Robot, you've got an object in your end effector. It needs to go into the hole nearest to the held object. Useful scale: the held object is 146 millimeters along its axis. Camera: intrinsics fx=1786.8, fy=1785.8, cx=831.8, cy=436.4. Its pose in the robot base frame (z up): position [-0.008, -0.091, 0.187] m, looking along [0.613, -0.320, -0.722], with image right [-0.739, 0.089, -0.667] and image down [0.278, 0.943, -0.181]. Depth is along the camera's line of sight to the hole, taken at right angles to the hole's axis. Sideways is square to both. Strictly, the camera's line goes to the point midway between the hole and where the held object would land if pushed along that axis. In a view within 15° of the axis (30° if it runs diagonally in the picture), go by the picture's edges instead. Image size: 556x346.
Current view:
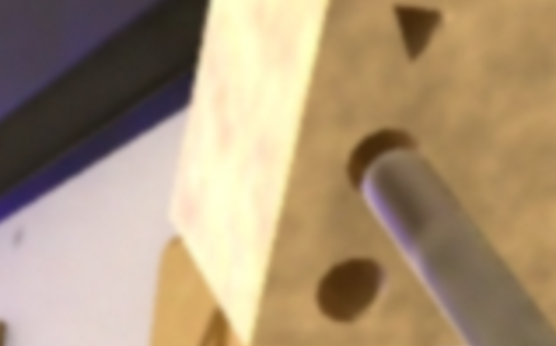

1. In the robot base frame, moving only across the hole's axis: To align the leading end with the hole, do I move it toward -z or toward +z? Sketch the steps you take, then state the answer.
Move to the right ≈ 0.0 mm, along [-0.69, -0.53, -0.50]
Move away from the viewer ≈ 5.9 mm, along [0.40, 0.30, -0.87]
z: 0.0 × -0.5 + 5.9 × -0.87 = -5.1 mm
Answer: -z
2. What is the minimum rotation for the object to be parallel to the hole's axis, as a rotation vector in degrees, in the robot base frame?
[0, 0, 1]
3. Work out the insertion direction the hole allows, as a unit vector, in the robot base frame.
[0.61, -0.79, 0.00]
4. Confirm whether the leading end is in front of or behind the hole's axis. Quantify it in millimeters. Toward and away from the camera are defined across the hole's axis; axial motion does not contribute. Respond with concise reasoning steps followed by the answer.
Leading end at (397, 180), hole at (385, 164)
Gap along the axis ≈ 11.9 mm
Pushed straight in, it lands at (358, 128)
Its miss has a component of 44.5 px toward the viewer
Scale that way ≈ 7.5 px/mm
Offset = 44.5 / 7.5 = 5.9 mm
Answer: 5.9 mm in front
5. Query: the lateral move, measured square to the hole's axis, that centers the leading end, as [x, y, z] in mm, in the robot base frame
[2.3, 1.8, -5.1]
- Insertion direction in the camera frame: [-0.52, -0.58, 0.63]
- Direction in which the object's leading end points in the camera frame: [-0.51, -0.60, 0.62]
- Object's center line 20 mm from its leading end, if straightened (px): (470, 278)
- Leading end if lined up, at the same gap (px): (424, 216)
